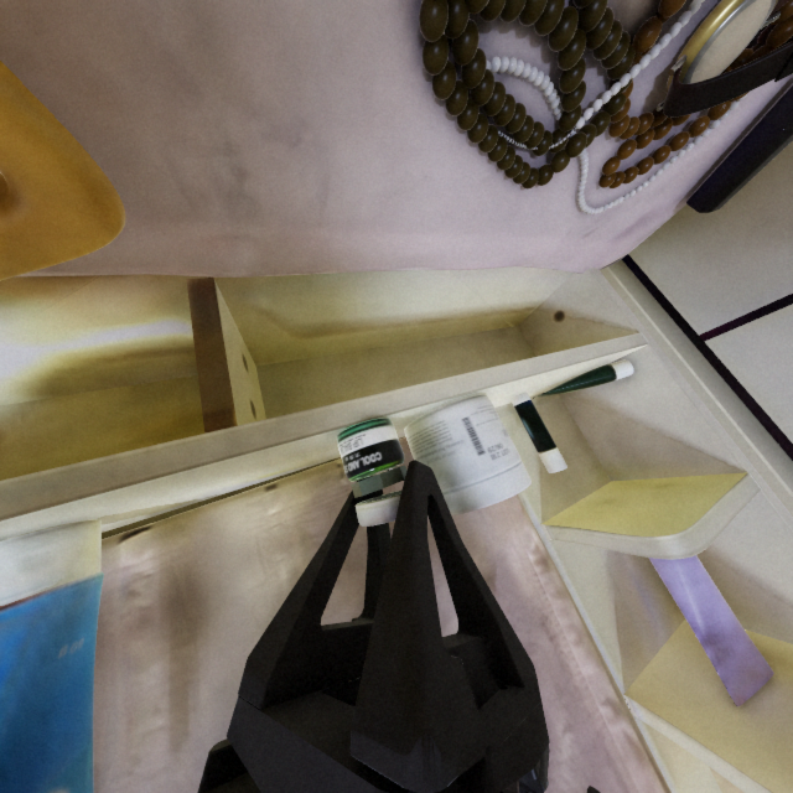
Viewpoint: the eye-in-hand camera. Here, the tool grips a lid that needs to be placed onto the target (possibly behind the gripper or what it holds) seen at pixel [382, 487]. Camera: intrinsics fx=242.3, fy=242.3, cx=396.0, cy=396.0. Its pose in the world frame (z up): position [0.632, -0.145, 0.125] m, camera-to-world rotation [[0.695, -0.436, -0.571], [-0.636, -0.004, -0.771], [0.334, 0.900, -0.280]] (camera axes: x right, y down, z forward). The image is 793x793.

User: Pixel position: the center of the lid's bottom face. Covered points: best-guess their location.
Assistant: [389, 495]
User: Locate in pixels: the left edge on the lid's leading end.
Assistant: [355, 504]
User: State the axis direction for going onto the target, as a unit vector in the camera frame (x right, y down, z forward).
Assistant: [-0.33, -0.90, 0.28]
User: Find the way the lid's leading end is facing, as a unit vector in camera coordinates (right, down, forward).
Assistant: [-0.25, -0.92, 0.31]
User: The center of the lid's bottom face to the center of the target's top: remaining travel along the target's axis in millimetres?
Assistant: 4.3 mm
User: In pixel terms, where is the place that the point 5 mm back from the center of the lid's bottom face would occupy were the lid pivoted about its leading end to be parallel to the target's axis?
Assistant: [392, 505]
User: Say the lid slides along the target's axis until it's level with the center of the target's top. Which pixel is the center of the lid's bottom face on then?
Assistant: [386, 486]
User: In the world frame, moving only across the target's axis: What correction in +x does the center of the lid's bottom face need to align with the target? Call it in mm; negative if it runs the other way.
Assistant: -1.2
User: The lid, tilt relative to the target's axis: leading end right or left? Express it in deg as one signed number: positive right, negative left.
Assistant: +5
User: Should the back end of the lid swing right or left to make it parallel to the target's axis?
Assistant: right
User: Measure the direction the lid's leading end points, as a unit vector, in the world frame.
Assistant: [0.05, -0.08, -1.00]
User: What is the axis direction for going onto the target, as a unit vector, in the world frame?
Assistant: [0.00, 0.00, -1.00]
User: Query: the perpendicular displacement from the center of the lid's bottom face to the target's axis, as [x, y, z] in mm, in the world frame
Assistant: [-1.2, 1.4, 0.0]
